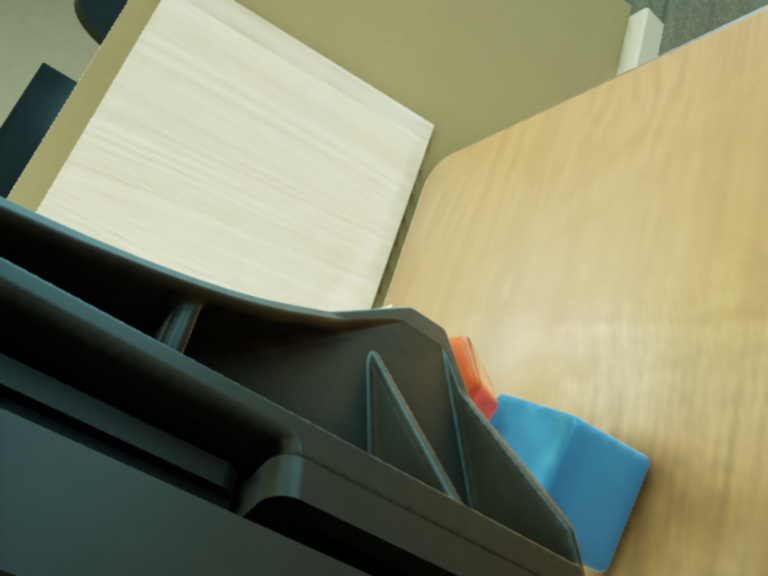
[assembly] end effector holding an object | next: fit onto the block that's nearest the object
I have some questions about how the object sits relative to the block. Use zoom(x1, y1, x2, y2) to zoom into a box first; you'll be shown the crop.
zoom(290, 256, 610, 576)
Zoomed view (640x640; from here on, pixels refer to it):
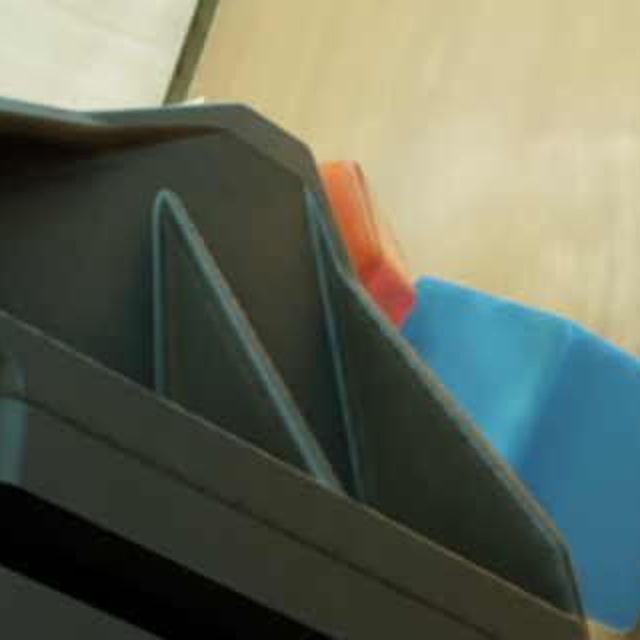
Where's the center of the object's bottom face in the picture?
(372, 302)
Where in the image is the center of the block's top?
(436, 405)
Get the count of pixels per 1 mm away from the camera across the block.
5.8
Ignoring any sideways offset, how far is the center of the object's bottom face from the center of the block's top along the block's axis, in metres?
0.0058 m
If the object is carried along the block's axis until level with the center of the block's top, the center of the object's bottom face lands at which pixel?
(403, 318)
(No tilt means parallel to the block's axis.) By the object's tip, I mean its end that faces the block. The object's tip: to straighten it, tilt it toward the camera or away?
Toward, by 3.7°.
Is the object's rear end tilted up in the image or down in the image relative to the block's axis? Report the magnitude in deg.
Down, 0.5°
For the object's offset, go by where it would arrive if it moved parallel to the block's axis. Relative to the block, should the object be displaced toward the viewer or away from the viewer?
Toward the viewer
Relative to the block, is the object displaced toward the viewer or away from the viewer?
Away from the viewer
